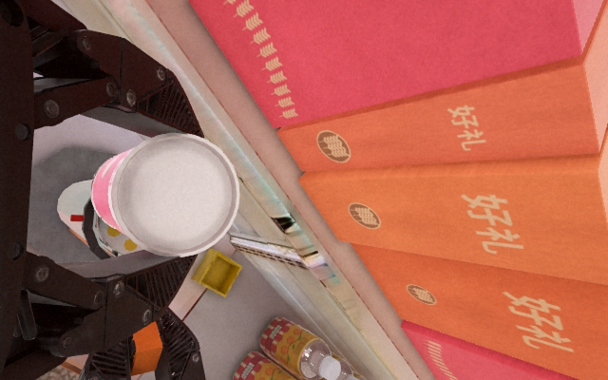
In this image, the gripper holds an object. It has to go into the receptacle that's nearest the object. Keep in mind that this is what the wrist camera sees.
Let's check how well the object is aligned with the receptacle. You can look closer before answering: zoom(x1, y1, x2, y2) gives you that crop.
zoom(20, 10, 310, 300)
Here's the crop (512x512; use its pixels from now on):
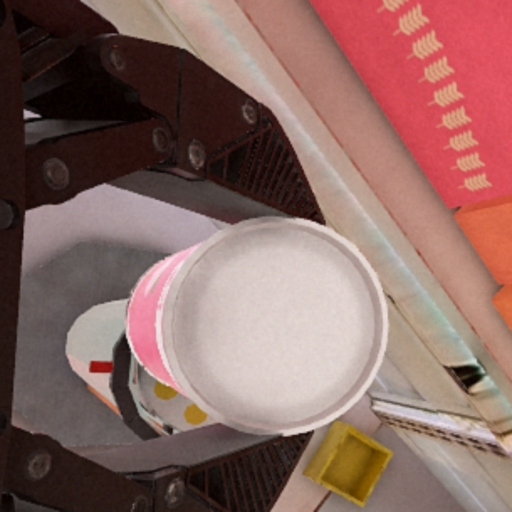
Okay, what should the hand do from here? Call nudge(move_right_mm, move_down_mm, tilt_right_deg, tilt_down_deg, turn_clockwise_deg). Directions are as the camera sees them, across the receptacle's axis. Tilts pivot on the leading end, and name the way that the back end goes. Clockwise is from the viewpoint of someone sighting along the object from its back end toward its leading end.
nudge(4.5, 21.7, 3, 0, 0)
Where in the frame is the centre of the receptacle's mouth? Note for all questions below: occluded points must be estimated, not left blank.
[219, 371]
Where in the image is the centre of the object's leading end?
[209, 320]
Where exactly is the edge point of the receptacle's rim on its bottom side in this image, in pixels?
[219, 447]
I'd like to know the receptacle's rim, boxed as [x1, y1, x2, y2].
[130, 294, 294, 447]
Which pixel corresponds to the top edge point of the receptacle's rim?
[218, 294]
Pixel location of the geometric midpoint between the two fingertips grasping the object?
[287, 325]
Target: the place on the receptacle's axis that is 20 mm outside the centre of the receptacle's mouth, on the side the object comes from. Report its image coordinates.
[232, 374]
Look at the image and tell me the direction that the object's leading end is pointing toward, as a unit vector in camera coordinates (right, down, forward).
[-0.60, -0.01, 0.80]
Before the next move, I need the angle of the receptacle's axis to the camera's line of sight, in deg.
15
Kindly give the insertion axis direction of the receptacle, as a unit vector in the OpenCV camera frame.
[-0.64, 0.00, 0.77]
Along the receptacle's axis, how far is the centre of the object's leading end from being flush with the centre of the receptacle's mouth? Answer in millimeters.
Unclear from this far: about 0 to 17 mm. A closer look would settle it.
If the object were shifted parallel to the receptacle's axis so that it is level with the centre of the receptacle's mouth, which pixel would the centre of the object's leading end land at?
[207, 320]
